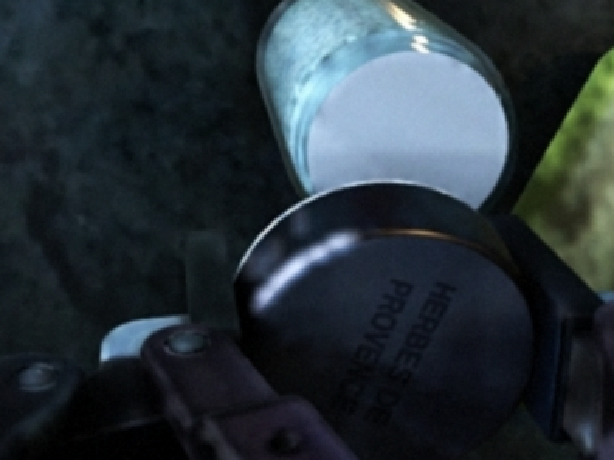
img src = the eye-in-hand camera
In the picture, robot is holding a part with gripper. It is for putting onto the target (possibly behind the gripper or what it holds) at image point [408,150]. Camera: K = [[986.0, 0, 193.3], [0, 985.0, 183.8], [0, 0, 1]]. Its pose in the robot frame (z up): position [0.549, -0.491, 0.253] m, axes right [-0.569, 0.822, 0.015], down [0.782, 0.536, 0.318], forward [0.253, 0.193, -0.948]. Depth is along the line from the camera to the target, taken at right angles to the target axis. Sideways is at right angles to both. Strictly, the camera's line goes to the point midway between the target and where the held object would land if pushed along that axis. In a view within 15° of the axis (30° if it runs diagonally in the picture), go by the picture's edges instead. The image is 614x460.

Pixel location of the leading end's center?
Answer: (370, 308)

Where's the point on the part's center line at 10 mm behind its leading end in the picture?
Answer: (382, 345)

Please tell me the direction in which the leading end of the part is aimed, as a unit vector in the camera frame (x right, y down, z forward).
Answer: [-0.02, -0.43, 0.90]

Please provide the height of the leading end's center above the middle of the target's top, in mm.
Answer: 31 mm

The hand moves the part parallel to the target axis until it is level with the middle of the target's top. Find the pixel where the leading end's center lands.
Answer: (339, 235)

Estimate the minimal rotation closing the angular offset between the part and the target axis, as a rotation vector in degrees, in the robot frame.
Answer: [4, -5, 0]

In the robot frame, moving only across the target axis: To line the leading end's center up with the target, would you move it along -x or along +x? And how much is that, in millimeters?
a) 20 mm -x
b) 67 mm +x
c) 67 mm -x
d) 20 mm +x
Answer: a

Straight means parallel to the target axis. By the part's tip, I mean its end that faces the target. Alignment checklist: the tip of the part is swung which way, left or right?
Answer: right

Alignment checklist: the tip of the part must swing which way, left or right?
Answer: left

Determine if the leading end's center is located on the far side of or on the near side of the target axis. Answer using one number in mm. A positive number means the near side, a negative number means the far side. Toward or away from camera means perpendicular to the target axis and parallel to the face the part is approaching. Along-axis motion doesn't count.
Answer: -8

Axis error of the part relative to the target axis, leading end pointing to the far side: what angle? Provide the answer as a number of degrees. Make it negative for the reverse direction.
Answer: -6

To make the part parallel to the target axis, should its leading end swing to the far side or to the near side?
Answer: far side

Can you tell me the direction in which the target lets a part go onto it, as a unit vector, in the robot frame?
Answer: [0.00, 0.00, -1.00]

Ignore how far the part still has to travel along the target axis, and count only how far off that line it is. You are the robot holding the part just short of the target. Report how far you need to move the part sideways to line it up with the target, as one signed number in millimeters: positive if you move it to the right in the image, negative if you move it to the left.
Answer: +19 mm
